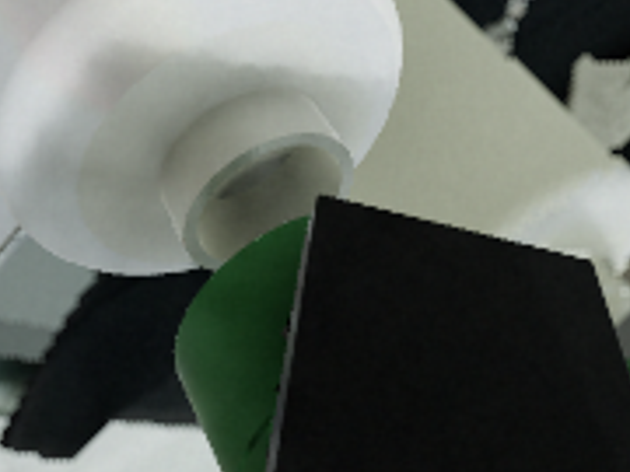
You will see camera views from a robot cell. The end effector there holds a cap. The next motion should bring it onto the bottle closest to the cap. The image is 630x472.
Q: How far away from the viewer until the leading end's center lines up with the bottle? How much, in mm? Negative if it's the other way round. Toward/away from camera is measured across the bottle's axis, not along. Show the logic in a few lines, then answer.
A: Leading end at (294, 307), bottle at (273, 206)
Gap along the axis ≈ 14.5 mm
Pushed straight on, it lands at (248, 224)
Its miss has a component of 2.5 px away from the viewer
Scale that way ≈ 4.27 px/mm
Offset = 2.5 / 4.27 = 0.6 mm
Answer: -0.6
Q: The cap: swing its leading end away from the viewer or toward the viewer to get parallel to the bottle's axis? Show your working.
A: If it were straight, the cap would be seen about 61° from end-on
It's seen about 57° from end-on
Its tail end leans 61 - 57 = 4° toward the viewer, so its leading end points away from the viewer
Answer: toward
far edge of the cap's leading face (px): (329, 363)
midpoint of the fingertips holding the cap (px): (390, 396)
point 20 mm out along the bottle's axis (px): (343, 323)
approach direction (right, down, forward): [-0.45, -0.57, 0.69]
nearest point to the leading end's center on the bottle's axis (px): (321, 287)
